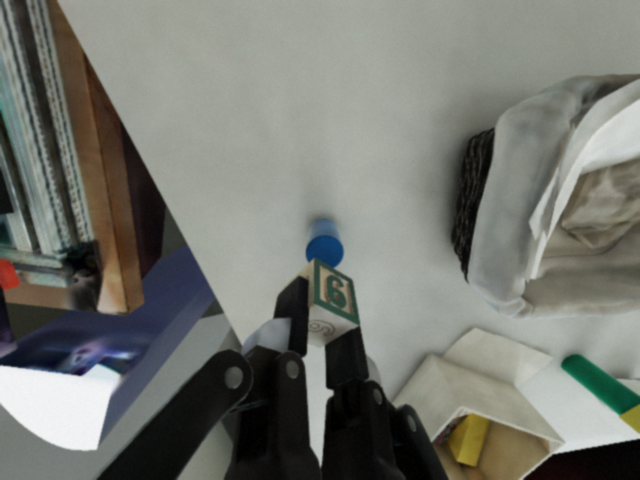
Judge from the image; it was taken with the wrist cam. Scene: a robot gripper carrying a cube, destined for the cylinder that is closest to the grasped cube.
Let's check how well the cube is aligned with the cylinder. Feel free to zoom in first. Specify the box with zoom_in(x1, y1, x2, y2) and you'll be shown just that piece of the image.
zoom_in(270, 210, 410, 350)
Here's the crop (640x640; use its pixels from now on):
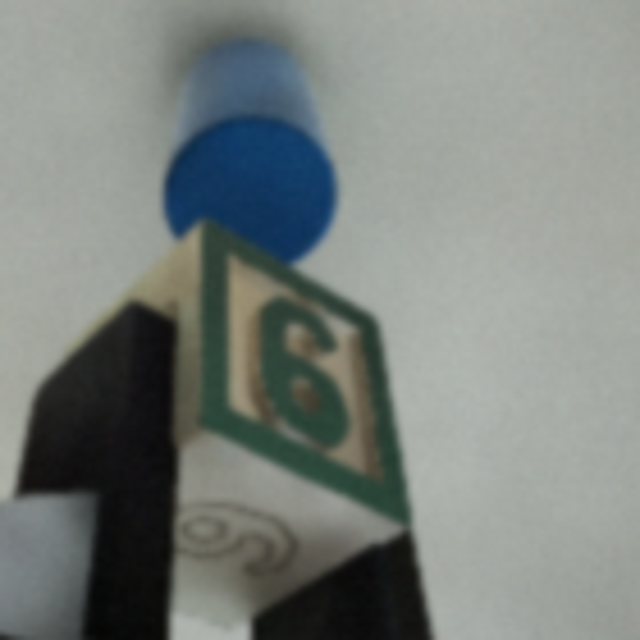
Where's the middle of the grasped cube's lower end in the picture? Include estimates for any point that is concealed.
[220, 330]
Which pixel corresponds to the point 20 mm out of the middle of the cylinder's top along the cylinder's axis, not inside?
[252, 250]
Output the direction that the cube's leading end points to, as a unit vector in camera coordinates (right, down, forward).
[-0.01, -0.61, 0.79]
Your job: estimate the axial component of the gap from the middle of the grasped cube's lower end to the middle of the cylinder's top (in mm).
34
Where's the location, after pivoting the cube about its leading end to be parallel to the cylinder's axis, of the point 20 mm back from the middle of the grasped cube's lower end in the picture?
[218, 417]
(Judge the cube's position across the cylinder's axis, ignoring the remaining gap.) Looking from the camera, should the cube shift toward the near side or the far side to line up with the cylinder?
Near side
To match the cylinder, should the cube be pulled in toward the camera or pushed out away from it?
Pulled in
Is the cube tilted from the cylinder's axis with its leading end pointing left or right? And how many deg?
1° left
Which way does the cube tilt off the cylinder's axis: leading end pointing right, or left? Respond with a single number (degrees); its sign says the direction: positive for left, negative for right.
1
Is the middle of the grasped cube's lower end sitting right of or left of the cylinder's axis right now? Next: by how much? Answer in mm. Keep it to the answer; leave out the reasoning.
5 mm left
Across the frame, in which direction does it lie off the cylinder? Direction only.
left
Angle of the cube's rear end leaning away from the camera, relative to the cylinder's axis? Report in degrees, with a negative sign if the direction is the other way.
20
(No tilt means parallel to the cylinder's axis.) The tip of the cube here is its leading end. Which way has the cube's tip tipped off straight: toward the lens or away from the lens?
Toward the lens, by 20°.
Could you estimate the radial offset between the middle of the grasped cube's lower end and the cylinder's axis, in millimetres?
7
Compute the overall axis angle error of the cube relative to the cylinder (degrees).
20
